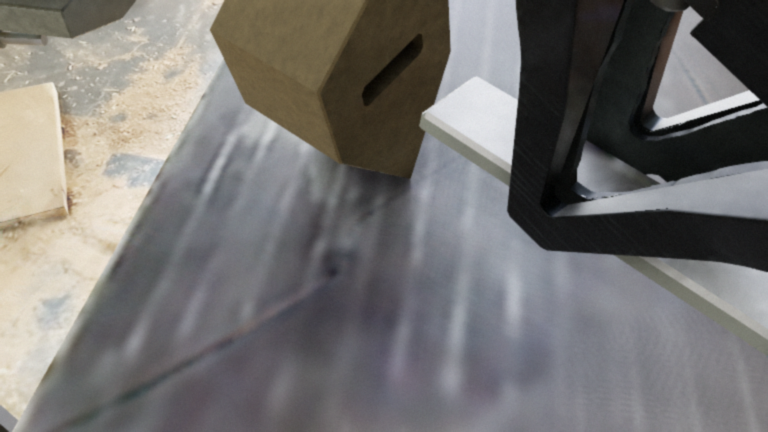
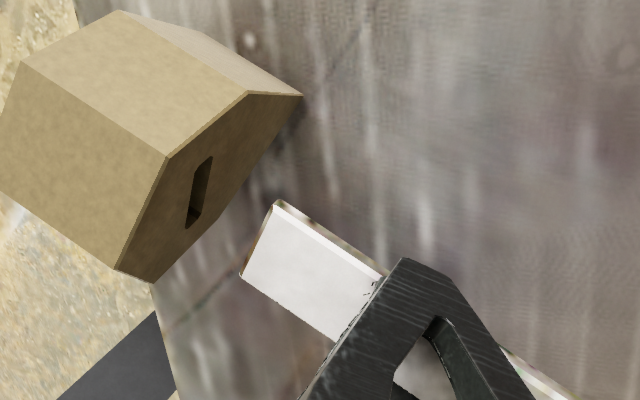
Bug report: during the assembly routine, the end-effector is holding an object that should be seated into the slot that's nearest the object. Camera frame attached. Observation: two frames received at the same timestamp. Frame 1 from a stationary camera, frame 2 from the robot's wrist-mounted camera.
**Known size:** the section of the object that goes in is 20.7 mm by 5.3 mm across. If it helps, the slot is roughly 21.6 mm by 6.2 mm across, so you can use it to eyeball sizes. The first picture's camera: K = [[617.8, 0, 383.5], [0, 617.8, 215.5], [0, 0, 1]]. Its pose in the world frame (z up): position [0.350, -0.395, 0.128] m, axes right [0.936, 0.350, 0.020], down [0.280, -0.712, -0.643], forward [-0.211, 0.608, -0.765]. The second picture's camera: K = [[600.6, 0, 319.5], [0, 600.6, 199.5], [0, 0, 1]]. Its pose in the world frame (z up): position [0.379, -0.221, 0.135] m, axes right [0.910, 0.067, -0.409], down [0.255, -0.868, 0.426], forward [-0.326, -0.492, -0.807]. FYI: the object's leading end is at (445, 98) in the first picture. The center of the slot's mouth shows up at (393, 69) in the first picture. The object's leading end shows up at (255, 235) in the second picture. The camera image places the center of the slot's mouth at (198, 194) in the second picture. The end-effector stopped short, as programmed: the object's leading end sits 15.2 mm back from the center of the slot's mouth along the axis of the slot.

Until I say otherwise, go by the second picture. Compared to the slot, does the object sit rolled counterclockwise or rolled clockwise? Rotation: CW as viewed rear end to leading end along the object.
clockwise
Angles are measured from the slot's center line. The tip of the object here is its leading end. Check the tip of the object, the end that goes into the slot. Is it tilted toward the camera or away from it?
Toward the camera
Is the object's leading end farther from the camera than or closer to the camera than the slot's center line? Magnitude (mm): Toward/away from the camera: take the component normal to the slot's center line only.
0 mm
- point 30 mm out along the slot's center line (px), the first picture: (503, 128)
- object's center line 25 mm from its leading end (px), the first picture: (539, 160)
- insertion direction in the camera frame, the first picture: [-0.76, -0.50, 0.40]
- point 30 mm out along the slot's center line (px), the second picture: (315, 272)
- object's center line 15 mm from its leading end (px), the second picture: (315, 275)
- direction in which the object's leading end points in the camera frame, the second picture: [-0.83, -0.55, 0.06]
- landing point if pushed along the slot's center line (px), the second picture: (196, 196)
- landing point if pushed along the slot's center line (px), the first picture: (392, 69)
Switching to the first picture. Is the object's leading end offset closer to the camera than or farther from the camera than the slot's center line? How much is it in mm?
1 mm closer
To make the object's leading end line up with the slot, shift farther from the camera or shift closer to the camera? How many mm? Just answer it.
1 mm farther
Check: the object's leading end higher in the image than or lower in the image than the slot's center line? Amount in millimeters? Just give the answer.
0 mm
